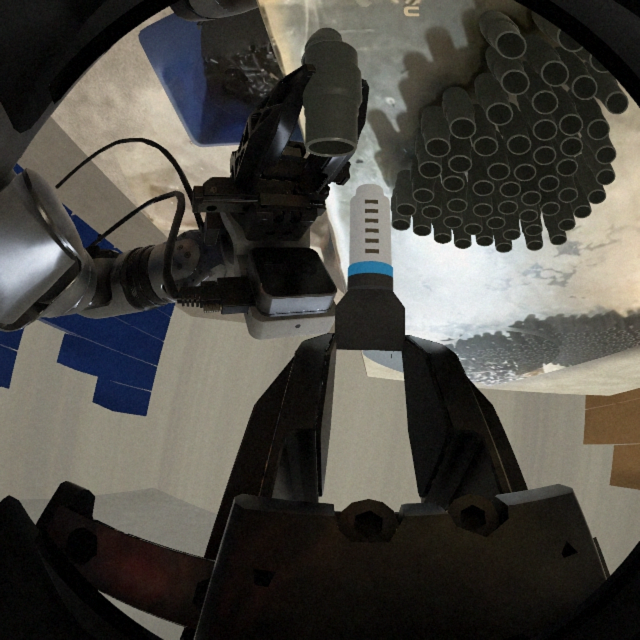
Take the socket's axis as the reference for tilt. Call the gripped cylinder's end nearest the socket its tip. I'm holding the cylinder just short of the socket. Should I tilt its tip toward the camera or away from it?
Toward the camera.

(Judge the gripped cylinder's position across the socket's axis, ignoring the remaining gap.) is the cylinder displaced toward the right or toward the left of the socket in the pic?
toward the right

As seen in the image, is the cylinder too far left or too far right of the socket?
Too far right

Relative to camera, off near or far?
Near

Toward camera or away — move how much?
7.8 mm away from the camera.

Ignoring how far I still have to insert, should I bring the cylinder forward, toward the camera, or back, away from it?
I should bring it back.
